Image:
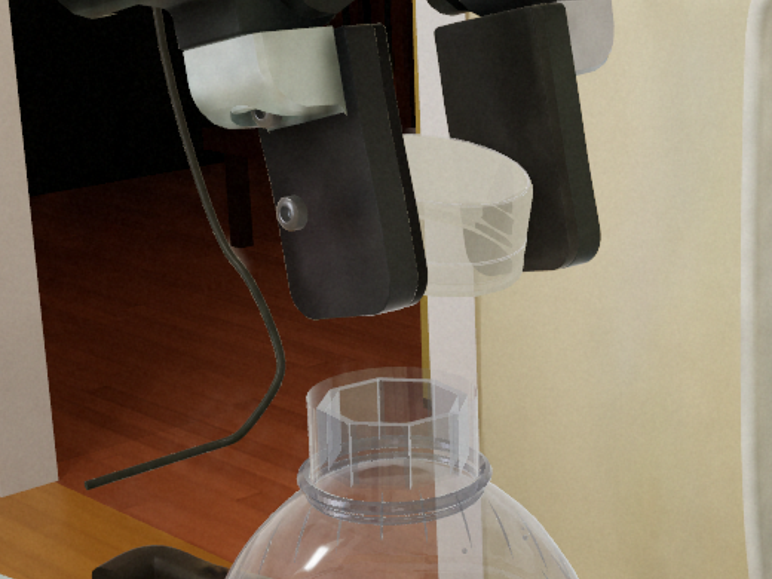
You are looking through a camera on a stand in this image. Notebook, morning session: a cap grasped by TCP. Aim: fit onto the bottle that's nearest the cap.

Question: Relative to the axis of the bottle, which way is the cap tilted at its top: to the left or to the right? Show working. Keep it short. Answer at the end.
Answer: Bottom at (426, 254)
10 mm back along its center line: (436, 189)
If it were straight, that would be at (425, 185)
The difference has a component of 11.6 px to the right
At about 7.14 px/mm, that's 11.6 / 7.14 = 1.6 mm
Its top leans asin(1.6 / 10) = 9° that way, so its bottom points to the left
Answer: Right
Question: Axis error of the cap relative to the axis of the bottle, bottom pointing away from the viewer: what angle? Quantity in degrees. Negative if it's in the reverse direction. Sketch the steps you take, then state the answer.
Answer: Bottom at (426, 254)
10 mm back along its center line: (436, 189)
If it were straight, that would be at (425, 185)
The difference has a component of 2.6 px toward the viewer
At about 1.56 px/mm, that's 2.6 / 1.56 = 1.7 mm
Its top leans asin(1.7 / 10) = 10° that way, so its bottom points away from the viewer
Answer: 10
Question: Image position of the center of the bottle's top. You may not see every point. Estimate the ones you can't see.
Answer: (392, 401)
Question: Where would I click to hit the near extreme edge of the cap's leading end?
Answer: (426, 296)
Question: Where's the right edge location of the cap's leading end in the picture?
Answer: (522, 265)
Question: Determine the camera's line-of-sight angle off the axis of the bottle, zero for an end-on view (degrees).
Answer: 71 degrees
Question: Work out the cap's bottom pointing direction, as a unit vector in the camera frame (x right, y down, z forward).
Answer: [-0.16, 0.88, 0.44]
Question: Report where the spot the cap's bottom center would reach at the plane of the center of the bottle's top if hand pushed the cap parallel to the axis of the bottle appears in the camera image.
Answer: (430, 395)
